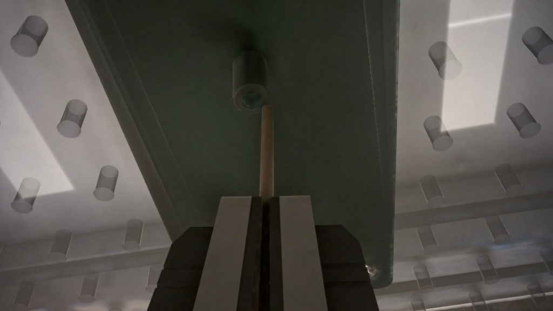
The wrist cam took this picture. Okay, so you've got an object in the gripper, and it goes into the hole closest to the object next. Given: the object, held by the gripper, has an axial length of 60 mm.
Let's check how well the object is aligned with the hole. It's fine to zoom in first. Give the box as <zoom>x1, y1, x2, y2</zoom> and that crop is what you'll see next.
<zoom>200, 90, 330, 220</zoom>
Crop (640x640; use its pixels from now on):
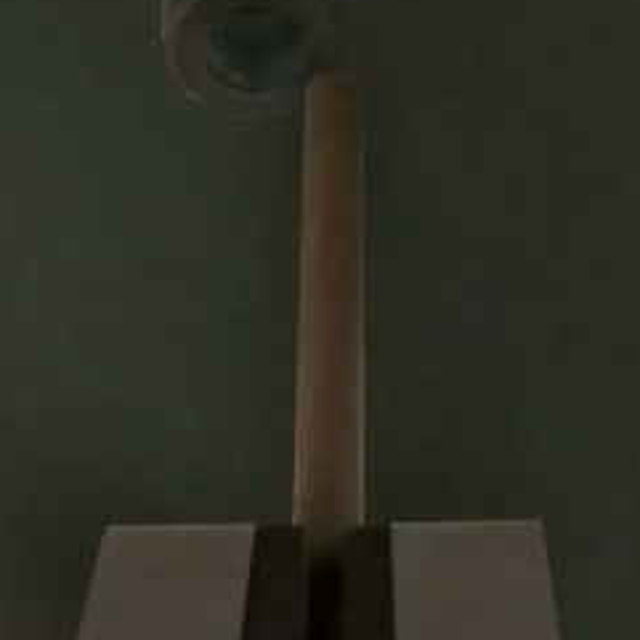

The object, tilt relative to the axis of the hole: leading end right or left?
right

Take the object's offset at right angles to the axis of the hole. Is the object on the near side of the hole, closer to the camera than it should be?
No

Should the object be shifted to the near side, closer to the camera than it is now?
Yes
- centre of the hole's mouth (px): (256, 49)
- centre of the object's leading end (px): (334, 90)
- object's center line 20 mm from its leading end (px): (329, 416)
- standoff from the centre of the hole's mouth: 0.2 cm
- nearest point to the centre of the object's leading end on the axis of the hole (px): (257, 77)
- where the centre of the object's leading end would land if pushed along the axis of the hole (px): (331, 62)
